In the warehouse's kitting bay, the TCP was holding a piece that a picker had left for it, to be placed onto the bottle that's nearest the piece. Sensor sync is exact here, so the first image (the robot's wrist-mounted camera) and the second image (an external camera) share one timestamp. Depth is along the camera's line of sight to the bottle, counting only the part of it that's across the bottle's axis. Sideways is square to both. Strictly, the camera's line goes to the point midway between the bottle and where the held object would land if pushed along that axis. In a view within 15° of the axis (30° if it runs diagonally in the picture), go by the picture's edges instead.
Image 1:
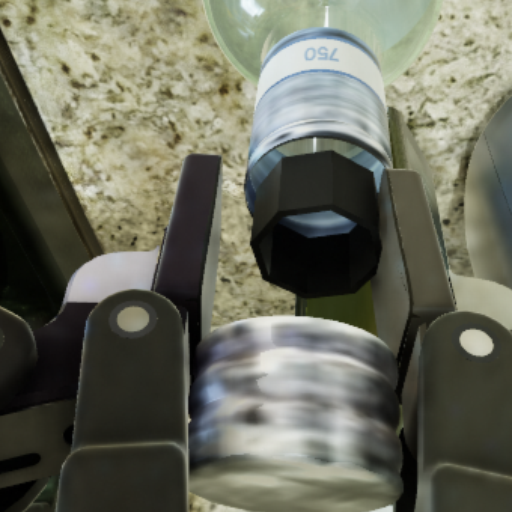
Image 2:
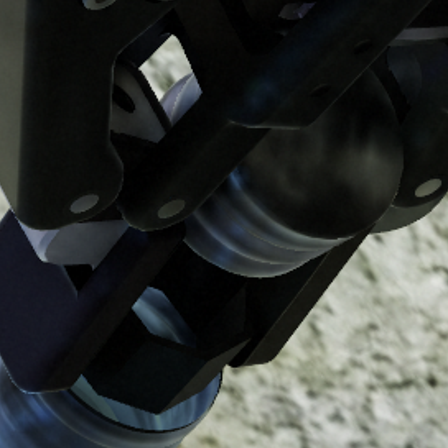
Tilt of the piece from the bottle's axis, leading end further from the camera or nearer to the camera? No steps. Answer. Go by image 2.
Further

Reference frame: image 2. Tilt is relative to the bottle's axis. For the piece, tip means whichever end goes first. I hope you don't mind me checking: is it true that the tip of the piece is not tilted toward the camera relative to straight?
Yes

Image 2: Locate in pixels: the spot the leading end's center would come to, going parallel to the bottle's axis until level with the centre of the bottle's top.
[153, 268]

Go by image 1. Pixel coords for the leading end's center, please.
[295, 359]

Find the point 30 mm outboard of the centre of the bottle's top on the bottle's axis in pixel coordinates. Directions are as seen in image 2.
[285, 167]

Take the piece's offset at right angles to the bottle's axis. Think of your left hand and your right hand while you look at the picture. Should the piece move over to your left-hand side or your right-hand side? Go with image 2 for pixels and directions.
It should move over to the right-hand side.

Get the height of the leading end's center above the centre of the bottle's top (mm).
25

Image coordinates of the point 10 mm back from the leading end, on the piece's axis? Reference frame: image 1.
[292, 428]

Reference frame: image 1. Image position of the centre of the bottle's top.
[318, 254]

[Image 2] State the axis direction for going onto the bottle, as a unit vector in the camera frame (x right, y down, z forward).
[-0.48, 0.50, 0.72]

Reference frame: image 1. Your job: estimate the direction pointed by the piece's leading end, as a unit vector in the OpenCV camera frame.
[0.06, -0.79, 0.62]

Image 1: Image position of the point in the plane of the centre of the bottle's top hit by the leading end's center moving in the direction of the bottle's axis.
[300, 241]

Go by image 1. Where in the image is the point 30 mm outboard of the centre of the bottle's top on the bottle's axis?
[316, 405]

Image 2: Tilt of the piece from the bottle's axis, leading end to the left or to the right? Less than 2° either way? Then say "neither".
Left

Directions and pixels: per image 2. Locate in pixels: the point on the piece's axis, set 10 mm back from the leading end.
[279, 149]

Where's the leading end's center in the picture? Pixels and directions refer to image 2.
[237, 174]

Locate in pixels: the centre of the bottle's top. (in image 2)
[181, 283]

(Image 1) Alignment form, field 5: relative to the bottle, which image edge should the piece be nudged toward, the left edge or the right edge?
Right edge

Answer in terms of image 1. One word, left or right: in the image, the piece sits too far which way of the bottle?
left

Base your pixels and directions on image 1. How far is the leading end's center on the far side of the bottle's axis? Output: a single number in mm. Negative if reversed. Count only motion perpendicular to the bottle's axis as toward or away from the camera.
-3

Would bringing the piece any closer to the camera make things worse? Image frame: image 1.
Yes
